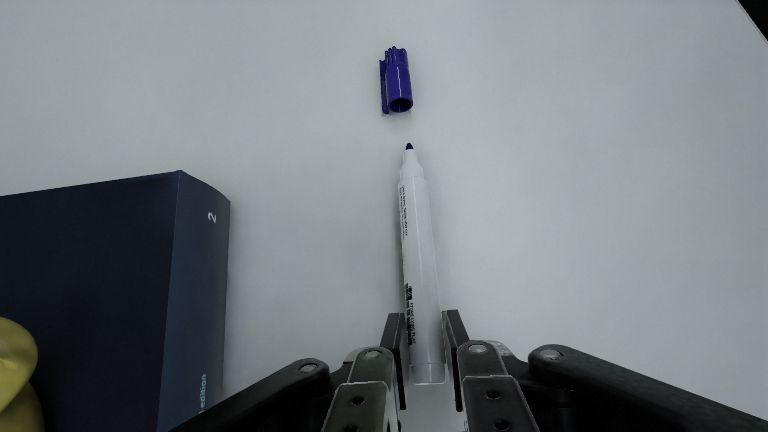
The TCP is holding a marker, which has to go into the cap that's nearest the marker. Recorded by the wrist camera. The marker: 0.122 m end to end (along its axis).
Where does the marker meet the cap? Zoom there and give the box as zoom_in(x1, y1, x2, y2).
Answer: zoom_in(340, 50, 480, 190)
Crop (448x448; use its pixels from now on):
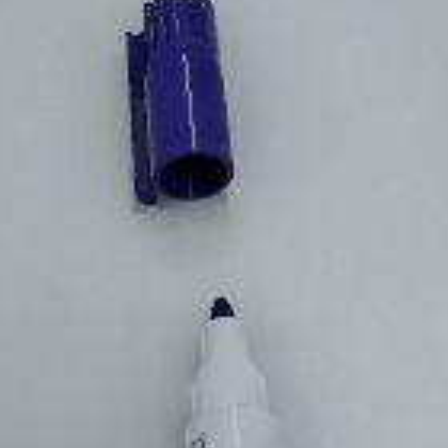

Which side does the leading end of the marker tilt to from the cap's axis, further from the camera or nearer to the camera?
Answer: Further

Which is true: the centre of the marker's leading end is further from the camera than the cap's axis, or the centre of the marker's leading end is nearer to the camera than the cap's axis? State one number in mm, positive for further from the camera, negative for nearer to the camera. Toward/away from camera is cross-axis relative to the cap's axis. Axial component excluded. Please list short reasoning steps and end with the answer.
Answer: Leading end at (220, 298), cap at (193, 176)
Gap along the axis ≈ 28.0 mm
Pushed straight in, it lands at (206, 164)
Its miss has a component of 11.0 px nearer to the camera
Scale that way ≈ 3.31 px/mm
Offset = 11.0 / 3.31 = 3.3 mm
=> -3.3

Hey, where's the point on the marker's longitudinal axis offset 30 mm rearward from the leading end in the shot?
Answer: (232, 438)

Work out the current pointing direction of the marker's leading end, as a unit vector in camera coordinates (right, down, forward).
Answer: [-0.03, -0.87, 0.49]

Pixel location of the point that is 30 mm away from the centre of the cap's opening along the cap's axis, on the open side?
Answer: (207, 318)

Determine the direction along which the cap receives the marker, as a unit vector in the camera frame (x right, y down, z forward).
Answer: [-0.07, -0.95, 0.30]

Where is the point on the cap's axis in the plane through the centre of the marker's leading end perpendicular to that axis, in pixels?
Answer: (206, 309)

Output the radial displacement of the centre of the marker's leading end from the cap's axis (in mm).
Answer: 4.3 mm
